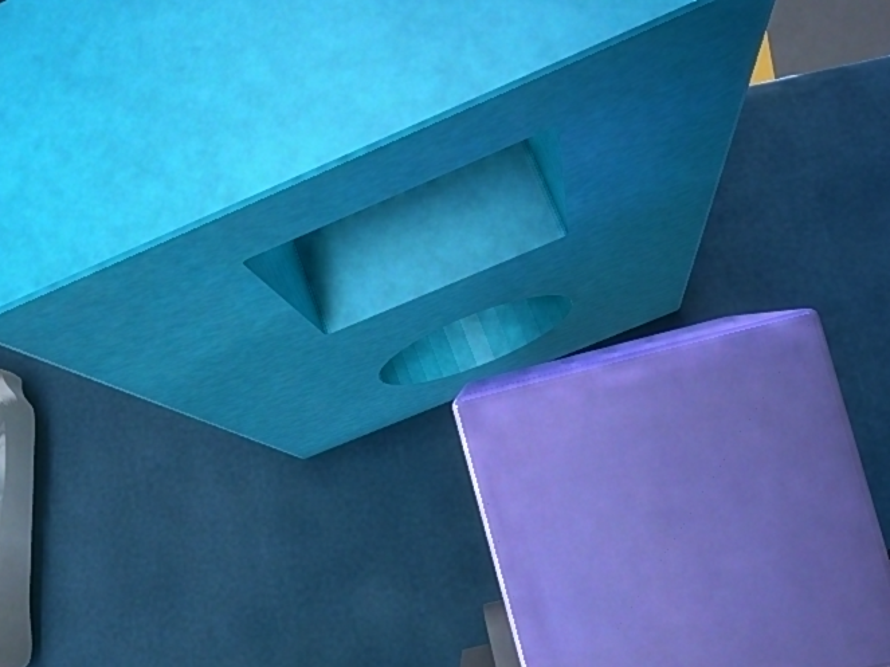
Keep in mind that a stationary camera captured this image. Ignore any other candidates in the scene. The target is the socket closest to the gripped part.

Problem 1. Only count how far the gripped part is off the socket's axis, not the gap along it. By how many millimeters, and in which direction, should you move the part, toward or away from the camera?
4 mm away from the camera
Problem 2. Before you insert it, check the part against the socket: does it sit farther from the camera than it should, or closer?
Closer
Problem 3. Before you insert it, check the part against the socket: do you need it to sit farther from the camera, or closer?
Farther
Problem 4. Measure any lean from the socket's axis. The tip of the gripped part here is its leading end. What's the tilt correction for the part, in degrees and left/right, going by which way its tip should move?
7° left
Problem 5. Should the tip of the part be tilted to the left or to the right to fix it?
The tip should be tilted to the left.
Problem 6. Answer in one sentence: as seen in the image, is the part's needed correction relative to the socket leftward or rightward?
Its needed correction is leftward.
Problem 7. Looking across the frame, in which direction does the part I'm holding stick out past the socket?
To the right.
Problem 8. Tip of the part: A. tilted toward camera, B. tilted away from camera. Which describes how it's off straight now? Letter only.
A
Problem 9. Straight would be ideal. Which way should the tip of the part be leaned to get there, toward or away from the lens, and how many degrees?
Away from the lens, 14°
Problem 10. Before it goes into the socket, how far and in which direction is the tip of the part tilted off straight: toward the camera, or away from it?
14° toward the camera
